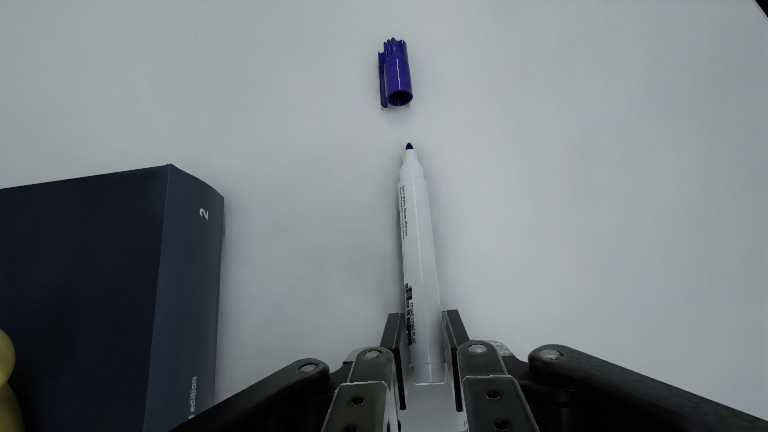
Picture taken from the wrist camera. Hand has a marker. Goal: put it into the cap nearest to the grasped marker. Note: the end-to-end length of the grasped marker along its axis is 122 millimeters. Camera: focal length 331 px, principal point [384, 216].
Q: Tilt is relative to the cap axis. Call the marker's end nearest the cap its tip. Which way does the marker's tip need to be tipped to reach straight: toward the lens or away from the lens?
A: Toward the lens, by 12°.
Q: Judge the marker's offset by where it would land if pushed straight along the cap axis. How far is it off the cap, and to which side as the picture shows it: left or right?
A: 2.7 mm to the right
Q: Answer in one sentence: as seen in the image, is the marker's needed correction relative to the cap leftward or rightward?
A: Its needed correction is leftward.
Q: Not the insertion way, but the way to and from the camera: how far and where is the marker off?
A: 3.3 mm too far from the camera
